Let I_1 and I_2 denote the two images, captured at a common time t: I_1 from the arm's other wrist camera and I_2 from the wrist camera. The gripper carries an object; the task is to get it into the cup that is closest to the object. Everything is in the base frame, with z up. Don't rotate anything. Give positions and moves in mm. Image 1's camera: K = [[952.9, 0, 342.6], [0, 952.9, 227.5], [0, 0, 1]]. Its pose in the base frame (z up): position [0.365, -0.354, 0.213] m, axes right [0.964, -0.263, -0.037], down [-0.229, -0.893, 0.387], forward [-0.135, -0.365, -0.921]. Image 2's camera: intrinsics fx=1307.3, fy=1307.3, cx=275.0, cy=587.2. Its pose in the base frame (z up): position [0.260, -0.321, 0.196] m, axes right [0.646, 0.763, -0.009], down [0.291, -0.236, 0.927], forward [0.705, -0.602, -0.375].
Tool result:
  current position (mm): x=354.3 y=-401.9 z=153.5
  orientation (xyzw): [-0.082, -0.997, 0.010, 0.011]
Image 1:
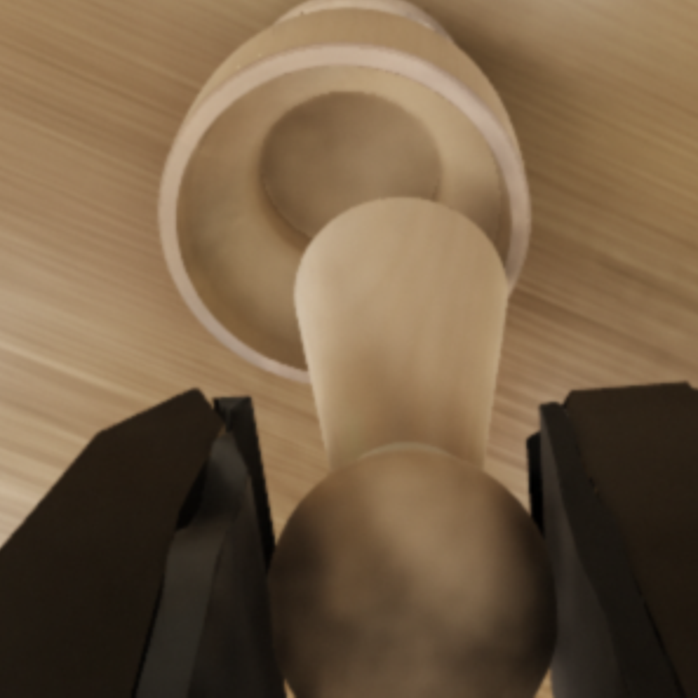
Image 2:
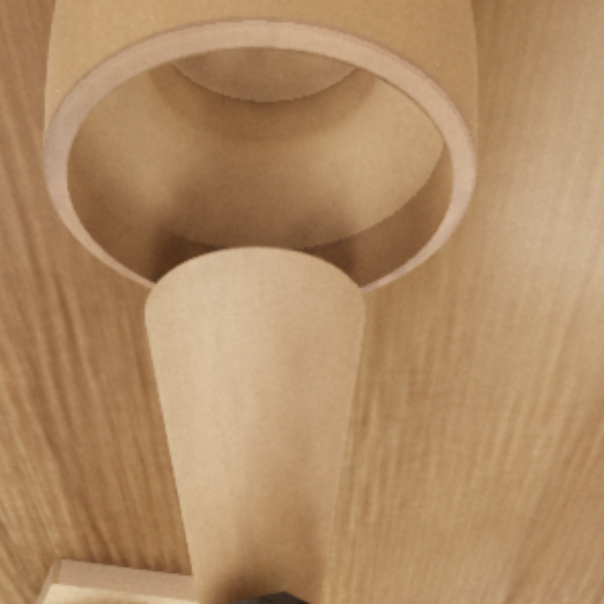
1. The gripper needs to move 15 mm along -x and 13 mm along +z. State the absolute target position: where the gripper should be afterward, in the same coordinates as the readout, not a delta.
x=339.3 y=-401.9 z=166.5
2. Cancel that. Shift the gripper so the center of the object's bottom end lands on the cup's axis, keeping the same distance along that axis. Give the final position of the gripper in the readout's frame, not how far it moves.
x=348.4 y=-396.2 z=153.5
